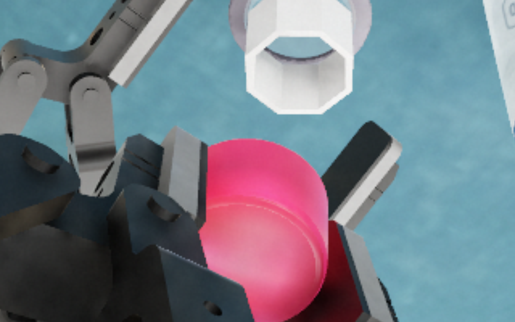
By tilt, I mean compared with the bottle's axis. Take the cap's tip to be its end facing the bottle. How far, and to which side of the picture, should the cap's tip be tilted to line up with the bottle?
1.9° to the left

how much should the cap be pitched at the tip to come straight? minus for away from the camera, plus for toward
+13.6°

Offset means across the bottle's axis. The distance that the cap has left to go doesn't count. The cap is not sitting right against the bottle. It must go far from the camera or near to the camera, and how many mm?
Near to the camera, by 3.8 mm.

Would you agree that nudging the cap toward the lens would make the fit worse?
No

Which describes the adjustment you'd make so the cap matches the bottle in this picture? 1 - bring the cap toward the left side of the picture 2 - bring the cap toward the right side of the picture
2
